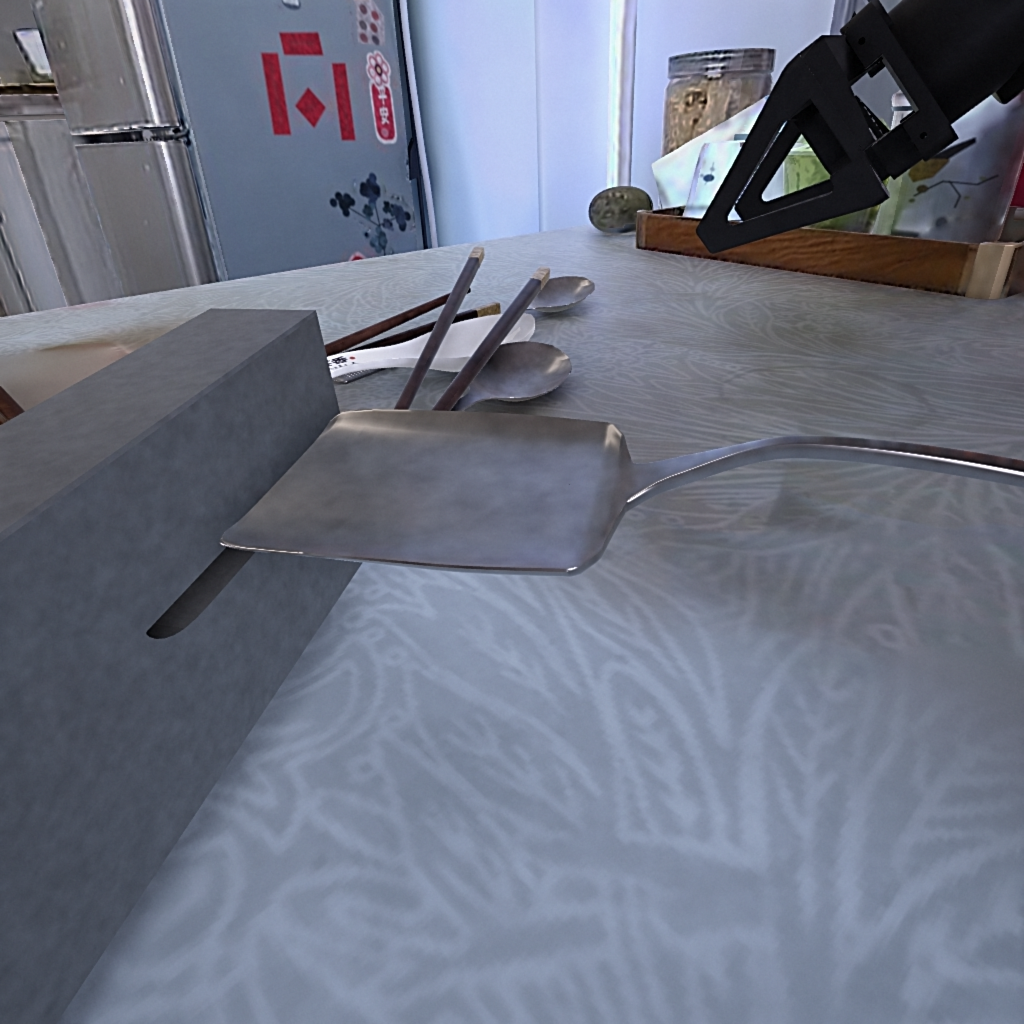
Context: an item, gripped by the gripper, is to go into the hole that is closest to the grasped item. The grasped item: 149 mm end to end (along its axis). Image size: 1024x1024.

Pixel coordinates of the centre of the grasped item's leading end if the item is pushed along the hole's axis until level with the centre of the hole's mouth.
(210, 467)
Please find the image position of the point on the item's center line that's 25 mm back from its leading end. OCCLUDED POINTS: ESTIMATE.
(442, 482)
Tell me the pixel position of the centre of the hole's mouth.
(235, 556)
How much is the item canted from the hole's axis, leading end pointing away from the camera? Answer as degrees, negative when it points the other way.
0
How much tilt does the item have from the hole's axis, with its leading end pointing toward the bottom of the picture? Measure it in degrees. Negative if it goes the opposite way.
1
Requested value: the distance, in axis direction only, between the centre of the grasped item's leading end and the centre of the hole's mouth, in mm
13.0
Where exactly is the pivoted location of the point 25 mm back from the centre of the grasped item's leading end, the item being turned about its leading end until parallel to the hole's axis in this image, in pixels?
(441, 486)
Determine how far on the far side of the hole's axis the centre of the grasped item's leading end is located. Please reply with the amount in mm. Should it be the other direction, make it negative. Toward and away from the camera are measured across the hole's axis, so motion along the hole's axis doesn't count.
-8.7
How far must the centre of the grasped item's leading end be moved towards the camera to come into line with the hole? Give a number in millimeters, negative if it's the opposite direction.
-8.7
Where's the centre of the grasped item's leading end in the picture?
(284, 473)
